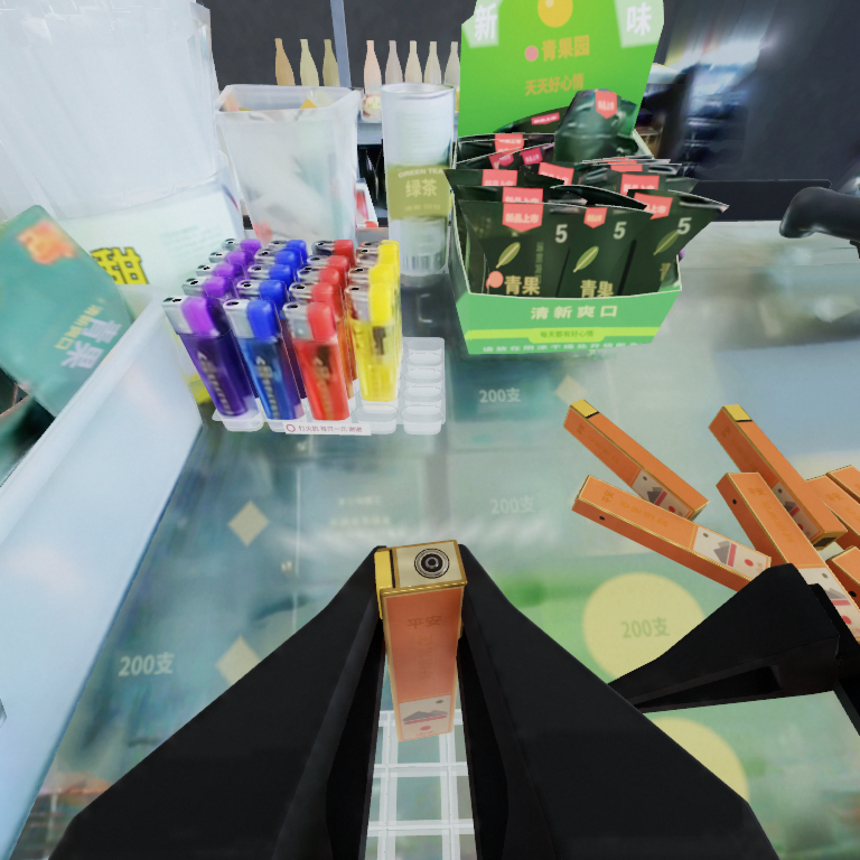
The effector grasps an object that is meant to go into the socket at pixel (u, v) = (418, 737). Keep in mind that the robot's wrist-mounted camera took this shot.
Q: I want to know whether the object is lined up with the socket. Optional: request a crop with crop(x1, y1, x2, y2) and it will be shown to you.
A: crop(350, 580, 540, 770)
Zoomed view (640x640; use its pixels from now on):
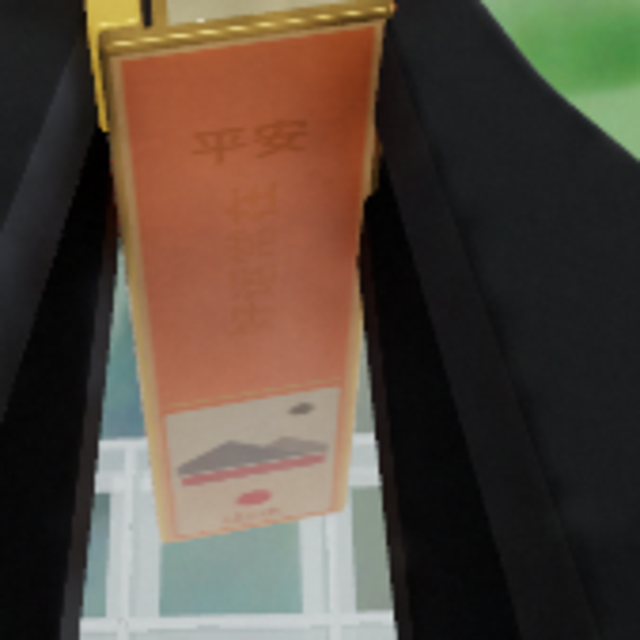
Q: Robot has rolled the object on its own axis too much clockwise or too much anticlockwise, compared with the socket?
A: anticlockwise
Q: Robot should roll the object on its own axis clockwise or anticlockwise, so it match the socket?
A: clockwise
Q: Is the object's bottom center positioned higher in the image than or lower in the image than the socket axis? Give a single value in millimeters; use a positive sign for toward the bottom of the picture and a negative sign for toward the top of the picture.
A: -4.8
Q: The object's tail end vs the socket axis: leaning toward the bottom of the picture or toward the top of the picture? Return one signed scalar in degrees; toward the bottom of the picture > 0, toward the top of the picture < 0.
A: -9
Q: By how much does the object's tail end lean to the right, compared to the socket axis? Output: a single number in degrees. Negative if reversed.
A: -1
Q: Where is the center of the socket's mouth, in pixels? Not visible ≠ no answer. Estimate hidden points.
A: (229, 529)
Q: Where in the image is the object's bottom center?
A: (246, 461)
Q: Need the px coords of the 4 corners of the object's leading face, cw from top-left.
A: (148, 411), (326, 382), (348, 514), (159, 547)
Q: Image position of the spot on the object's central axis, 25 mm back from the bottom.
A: (243, 347)
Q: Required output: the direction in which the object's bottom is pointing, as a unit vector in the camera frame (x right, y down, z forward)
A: [0.00, 0.79, 0.61]
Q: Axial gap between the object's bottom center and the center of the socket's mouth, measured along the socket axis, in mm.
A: Hard to tell from nearly end-on: about 0 to 11 mm. A look from the side would help.
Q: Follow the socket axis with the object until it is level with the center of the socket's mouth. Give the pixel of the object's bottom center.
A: (246, 469)
